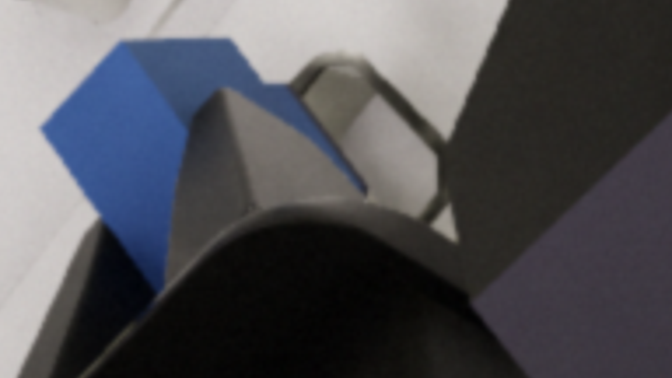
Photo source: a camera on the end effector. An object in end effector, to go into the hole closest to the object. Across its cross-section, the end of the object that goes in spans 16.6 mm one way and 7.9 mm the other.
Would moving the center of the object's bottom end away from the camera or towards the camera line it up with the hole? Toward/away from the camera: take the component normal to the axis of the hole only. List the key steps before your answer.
Leading end at (301, 160), hole at (358, 152)
Gap along the axis ≈ 15.9 mm
Pushed straight in, it lands at (393, 186)
Its miss has a component of 42.8 px towards the camera
Scale that way ≈ 8.35 px/mm
Offset = 42.8 / 8.35 = 5.1 mm
Answer: away

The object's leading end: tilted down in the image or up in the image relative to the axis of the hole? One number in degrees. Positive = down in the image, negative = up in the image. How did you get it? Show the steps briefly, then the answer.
Leading end at (301, 160)
20 mm back along its center line: (184, 173)
If it were straight, that would be at (172, 124)
The difference has a component of 43.3 px down in the image
At about 11.37 px/mm, that's 43.3 / 11.37 = 3.8 mm
Its back end leans asin(3.8 / 20) = 11° that way, so its leading end points up in the image
Answer: -11

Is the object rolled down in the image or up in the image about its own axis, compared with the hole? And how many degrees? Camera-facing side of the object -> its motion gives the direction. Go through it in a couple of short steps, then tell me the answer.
Across its leading end, its midline runs from (251, 93) to (353, 229)
Matched to the hole, that would run from (243, 103) to (362, 219)
So it's rolled about 10° down in the image
Answer: 10° down

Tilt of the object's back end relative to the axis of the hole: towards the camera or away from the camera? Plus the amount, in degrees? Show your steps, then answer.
Leading end at (301, 160)
20 mm back along its center line: (184, 173)
If it were straight, that would be at (172, 124)
The difference has a component of 20.6 px towards the camera
At about 8.84 px/mm, that's 20.6 / 8.84 = 2.3 mm
Its back end leans asin(2.3 / 20) = 7° that way, so its leading end points away from the camera
Answer: 7° towards

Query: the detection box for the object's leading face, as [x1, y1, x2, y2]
[226, 81, 368, 250]

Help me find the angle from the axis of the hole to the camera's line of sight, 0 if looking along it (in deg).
35

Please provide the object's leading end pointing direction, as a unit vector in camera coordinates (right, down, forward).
[0.60, 0.04, 0.80]
